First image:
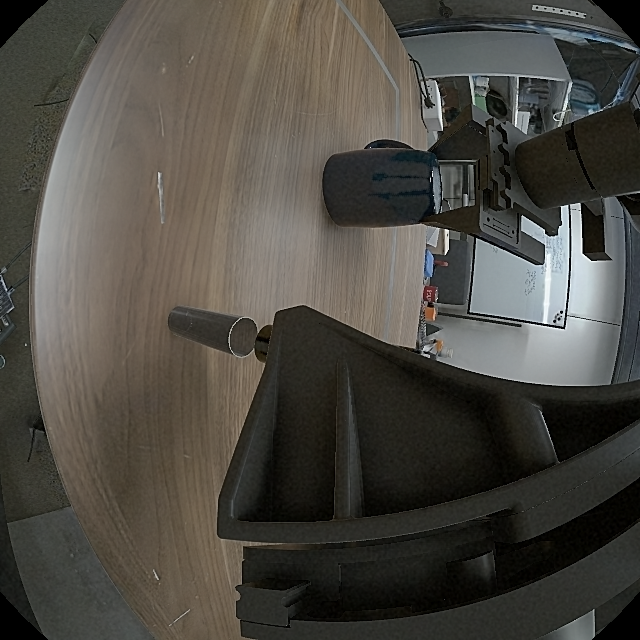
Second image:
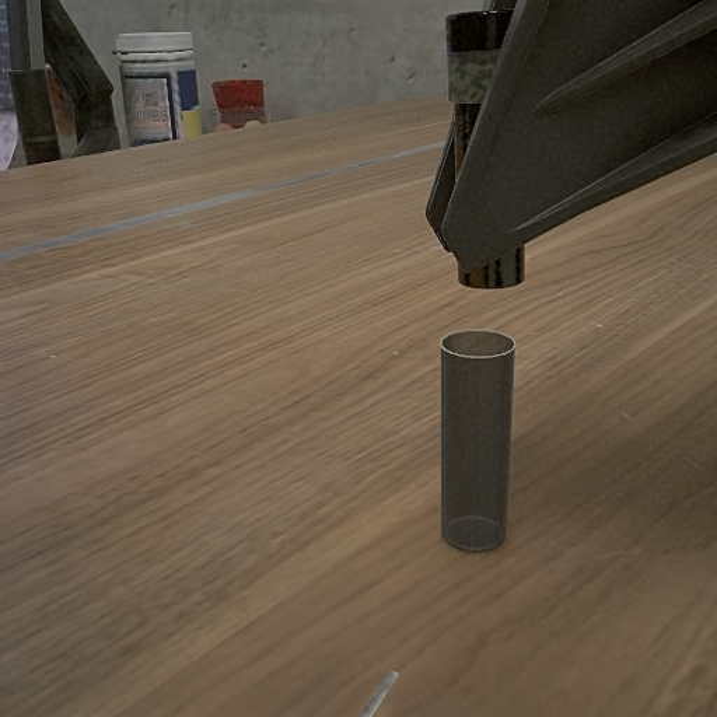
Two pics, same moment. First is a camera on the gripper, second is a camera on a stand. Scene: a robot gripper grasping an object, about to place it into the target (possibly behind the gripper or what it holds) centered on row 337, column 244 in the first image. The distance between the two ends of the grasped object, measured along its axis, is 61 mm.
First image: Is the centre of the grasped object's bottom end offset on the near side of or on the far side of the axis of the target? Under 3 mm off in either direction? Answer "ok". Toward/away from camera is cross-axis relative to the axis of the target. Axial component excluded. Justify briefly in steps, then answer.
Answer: The first image: leading end at [266, 343], target at [244, 337]
The second image: leading end at [491, 281], target at [477, 342]
Let g be the gap along the axis, d the offset away from the first image's camera, and s the offset downward in the first image
s ≈ 0.2 mm
In the first image it looks 9.2 mm out along the axis: 0.71 g + 0.71 d = 9.2
In the second image it looks 2.9 mm across the axis (right is positive): -0.65 d + 0.76 s = 2.9
Solving: g = 17.2 mm, d = -4.2 mm
=> near side

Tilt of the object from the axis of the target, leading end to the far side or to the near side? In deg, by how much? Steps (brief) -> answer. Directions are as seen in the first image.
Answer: If it were straight, the object would be seen about 50° from end-on
It's seen about 53° from end-on
Its tail end leans 53 - 50 = 3° to the far side, so its leading end points to the near side
=> 3° to the near side

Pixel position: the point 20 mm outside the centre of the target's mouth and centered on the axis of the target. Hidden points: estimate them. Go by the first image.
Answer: [278, 345]

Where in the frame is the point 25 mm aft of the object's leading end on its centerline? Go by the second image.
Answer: [490, 176]

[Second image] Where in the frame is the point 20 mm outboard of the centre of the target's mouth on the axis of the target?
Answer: [479, 265]

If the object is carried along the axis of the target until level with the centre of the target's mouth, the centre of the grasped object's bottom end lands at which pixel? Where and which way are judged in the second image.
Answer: [489, 347]

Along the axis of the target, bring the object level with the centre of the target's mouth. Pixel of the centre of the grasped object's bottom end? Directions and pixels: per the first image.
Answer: [238, 336]

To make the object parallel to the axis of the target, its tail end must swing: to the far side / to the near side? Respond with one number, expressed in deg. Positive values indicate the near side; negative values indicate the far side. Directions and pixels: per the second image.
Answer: 3

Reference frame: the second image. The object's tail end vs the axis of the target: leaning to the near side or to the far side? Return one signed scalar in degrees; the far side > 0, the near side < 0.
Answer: 3
